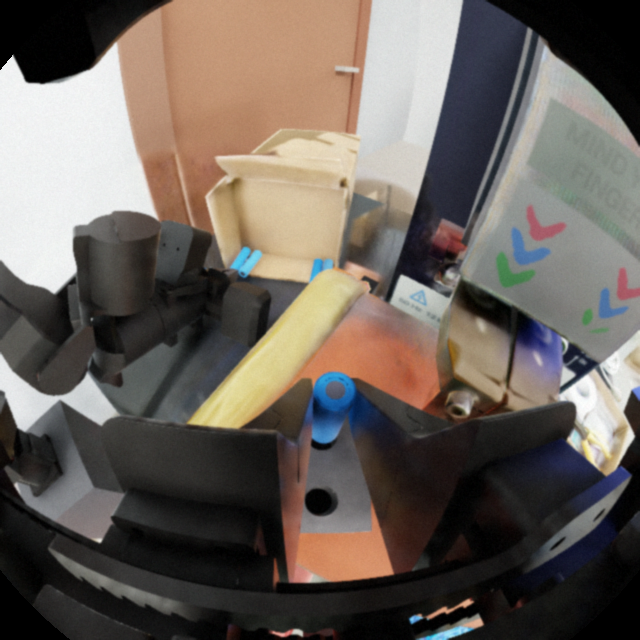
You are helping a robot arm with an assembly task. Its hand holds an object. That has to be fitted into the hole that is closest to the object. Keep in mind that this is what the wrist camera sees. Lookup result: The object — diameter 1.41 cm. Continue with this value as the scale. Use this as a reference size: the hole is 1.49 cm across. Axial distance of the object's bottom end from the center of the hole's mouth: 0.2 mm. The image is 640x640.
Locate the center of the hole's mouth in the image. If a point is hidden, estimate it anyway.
(321, 435)
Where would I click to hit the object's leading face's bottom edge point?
(323, 443)
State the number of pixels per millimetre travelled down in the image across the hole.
2.0
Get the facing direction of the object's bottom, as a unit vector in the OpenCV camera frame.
[-0.06, 0.61, 0.79]
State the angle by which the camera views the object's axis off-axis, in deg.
16
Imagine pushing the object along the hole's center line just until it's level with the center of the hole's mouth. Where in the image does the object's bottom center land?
(323, 429)
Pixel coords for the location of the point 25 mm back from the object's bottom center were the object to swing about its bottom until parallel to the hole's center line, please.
(328, 413)
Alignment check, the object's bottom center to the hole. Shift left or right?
left
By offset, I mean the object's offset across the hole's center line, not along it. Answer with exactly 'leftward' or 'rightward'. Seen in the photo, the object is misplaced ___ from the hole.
rightward
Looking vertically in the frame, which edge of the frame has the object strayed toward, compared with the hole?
The top edge
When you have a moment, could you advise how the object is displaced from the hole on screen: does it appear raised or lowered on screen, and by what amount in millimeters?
Raised, 2.8 mm
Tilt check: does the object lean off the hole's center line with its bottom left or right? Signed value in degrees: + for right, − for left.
0
